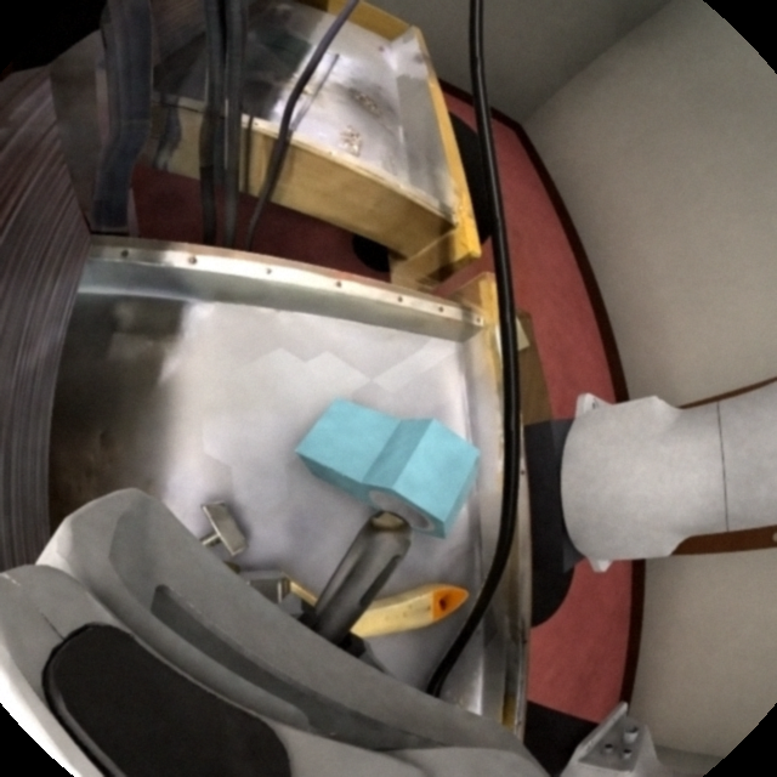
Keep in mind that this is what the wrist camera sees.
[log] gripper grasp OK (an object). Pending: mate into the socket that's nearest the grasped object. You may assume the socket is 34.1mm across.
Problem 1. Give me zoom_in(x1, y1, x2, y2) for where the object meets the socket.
zoom_in(270, 420, 510, 660)
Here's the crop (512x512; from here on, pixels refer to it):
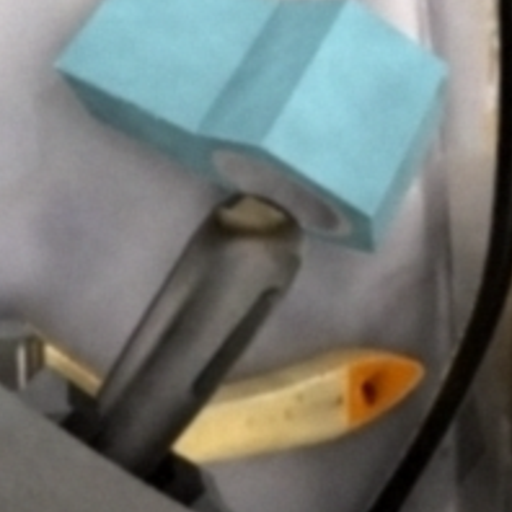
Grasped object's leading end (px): (276, 204)
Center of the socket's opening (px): (280, 195)
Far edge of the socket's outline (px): (272, 209)
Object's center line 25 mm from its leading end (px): (225, 285)
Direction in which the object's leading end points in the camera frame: [0.51, -0.69, 0.50]
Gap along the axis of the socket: 1.2 mm
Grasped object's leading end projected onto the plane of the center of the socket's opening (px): (278, 200)
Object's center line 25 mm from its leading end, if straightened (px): (226, 286)

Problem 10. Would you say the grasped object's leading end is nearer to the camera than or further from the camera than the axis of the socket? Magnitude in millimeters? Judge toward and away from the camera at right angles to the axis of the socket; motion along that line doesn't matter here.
Hard to tell from this view: probably between 0.0 mm and 11.0 mm further. I'd look again from closer, or from another side.
